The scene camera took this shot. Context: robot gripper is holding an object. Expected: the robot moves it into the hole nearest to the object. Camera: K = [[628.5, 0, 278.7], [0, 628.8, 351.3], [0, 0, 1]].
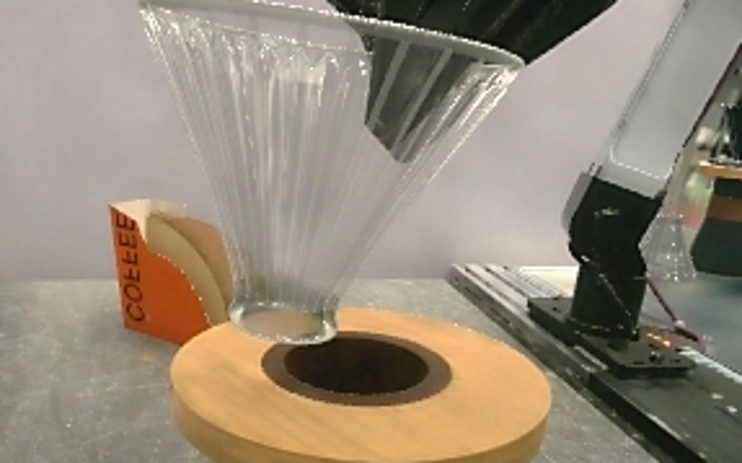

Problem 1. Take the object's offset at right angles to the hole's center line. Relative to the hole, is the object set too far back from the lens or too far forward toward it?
Too far forward toward the lens, 11 mm.
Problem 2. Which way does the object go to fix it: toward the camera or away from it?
Away from the camera, 11 mm.
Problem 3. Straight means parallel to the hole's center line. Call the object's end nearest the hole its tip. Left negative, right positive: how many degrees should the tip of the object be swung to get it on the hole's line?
8°
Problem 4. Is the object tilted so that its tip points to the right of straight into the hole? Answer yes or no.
no
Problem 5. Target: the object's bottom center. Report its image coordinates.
[282, 323]
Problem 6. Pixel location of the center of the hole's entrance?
[355, 363]
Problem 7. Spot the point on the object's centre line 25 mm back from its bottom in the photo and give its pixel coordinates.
[295, 243]
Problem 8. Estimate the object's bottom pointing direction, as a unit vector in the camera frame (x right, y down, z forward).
[-0.15, 0.91, 0.39]
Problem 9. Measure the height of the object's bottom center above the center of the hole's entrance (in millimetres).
17 mm
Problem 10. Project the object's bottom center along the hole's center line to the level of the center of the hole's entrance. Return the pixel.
[281, 373]
